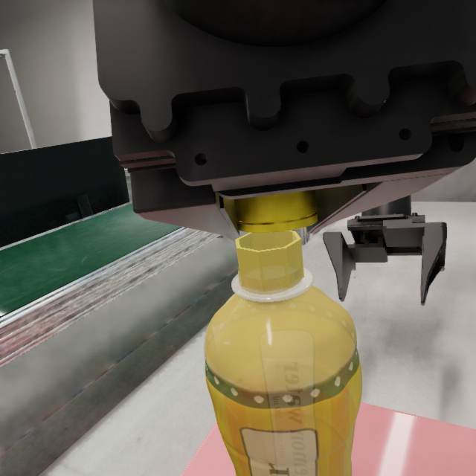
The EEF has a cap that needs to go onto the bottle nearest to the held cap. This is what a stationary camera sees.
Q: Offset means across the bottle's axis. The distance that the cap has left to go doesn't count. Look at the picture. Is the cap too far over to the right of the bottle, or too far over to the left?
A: right

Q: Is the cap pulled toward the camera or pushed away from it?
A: pushed

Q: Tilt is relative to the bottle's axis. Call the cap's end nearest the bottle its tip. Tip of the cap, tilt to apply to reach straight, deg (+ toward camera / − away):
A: -6.2°
